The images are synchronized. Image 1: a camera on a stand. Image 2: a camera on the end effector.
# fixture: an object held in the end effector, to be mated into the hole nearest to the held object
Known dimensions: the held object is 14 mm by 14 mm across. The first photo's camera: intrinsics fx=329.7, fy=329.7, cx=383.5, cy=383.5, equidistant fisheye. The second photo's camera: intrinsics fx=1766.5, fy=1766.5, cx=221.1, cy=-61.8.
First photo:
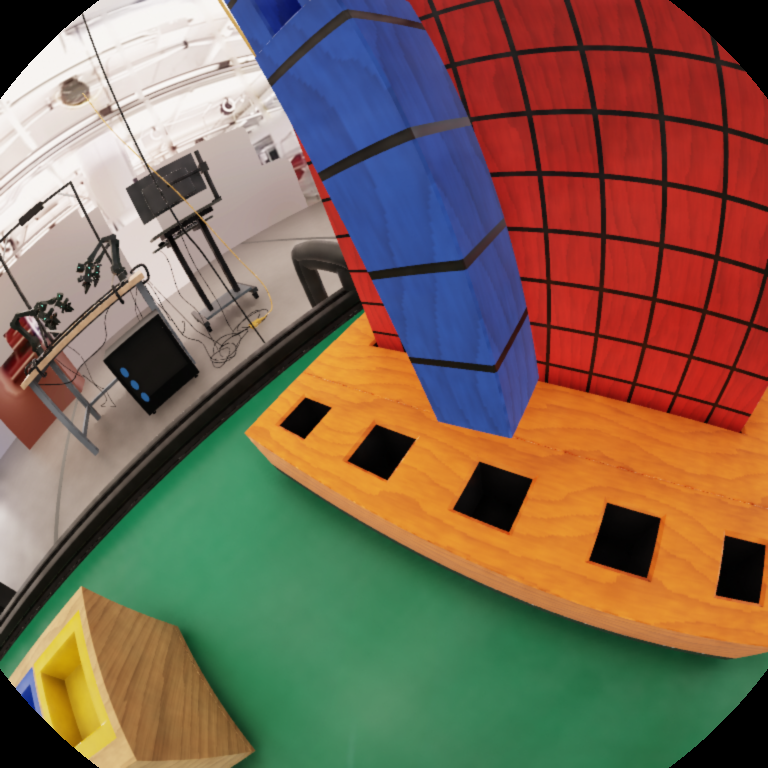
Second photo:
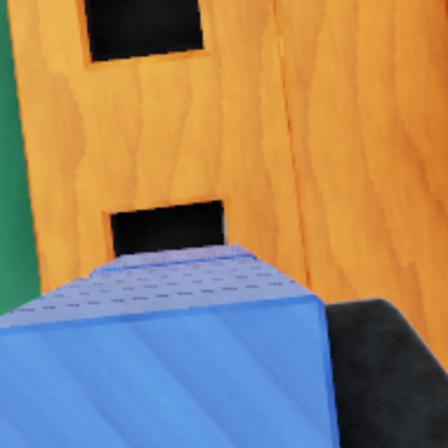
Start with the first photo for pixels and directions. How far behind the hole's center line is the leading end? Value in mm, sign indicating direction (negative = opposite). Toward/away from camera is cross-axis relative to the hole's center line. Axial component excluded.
1.0
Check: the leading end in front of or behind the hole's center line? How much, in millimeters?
behind, 1.0 mm
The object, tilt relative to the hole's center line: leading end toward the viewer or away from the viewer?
toward
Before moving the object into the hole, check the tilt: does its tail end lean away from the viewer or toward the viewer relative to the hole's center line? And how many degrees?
away, 3°
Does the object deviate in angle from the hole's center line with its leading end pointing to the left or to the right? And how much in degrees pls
right, 8°
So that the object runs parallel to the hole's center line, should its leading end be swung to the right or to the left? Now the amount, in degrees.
left, 8°
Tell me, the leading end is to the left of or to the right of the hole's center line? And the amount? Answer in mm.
right, 0.4 mm
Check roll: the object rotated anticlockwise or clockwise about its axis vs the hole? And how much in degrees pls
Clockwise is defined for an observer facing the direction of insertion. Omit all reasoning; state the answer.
clockwise, 1°
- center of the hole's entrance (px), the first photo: (493, 493)
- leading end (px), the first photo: (489, 400)
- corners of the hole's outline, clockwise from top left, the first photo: (478, 457), (535, 476), (510, 533), (449, 508)
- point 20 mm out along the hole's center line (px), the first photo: (491, 448)
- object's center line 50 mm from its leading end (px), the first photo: (368, 88)
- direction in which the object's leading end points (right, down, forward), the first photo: [0.40, 0.73, 0.56]
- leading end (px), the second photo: (185, 310)
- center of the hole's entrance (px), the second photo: (173, 264)
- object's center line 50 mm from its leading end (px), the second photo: (182, 339)
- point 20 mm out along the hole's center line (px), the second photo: (174, 291)
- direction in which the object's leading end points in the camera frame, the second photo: [-0.01, 0.16, 0.99]
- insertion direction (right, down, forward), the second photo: [-0.04, 0.02, 1.00]
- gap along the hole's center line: 33.0 mm
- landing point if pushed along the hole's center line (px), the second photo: (181, 262)
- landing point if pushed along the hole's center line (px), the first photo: (495, 489)
